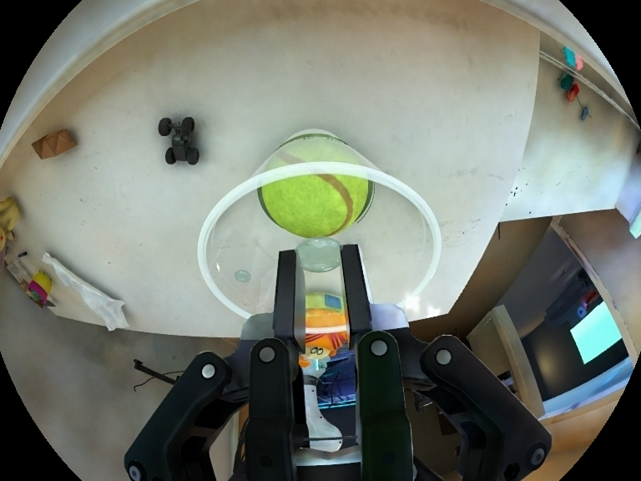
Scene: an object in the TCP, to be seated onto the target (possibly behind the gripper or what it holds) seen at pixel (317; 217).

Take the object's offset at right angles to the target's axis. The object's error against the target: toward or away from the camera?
Toward

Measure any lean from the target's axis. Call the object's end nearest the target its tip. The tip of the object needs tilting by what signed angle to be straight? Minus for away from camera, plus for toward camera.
-8°

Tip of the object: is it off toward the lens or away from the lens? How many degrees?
Toward the lens, 8°

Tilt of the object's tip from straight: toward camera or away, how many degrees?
Toward, 8°
